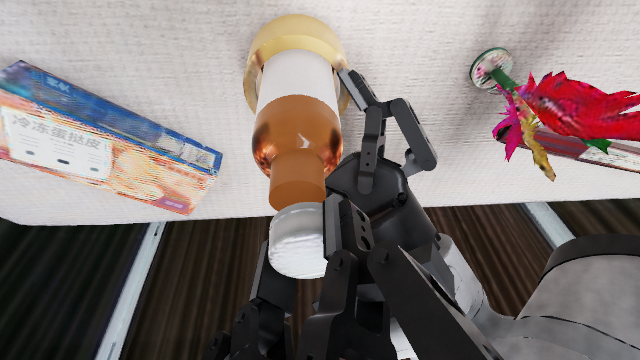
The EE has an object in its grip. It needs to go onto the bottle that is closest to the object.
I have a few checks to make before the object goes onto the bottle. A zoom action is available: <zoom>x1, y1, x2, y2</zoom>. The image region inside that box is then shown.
<zoom>220, 140, 370, 290</zoom>
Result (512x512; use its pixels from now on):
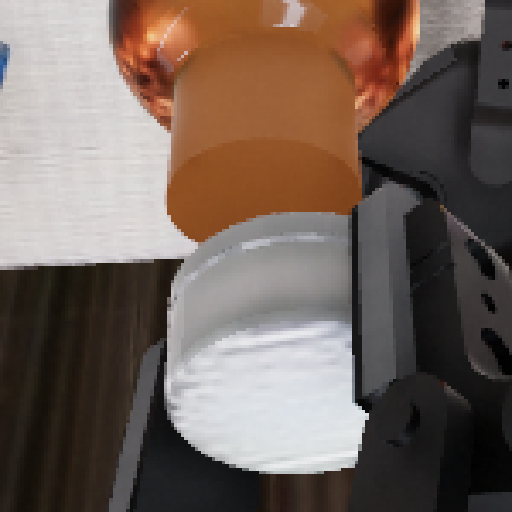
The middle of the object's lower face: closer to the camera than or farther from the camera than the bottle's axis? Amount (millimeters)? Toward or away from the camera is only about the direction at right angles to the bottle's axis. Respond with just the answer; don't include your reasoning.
closer, 0.2 mm
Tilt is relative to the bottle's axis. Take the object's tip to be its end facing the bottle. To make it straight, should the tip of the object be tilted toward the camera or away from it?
The tip should be tilted 7° toward the camera.
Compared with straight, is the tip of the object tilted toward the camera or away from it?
The tip is tilted 7° away from the camera.
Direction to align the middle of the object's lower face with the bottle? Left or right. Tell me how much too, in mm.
left, 5.4 mm
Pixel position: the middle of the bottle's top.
(264, 203)
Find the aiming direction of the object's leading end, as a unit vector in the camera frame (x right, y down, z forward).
[-0.07, -0.65, 0.75]
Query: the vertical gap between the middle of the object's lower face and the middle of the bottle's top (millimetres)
20.0 mm
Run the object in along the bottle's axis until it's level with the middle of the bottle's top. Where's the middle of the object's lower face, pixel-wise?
(296, 201)
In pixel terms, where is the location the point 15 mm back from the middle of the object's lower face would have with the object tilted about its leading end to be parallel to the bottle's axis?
(303, 387)
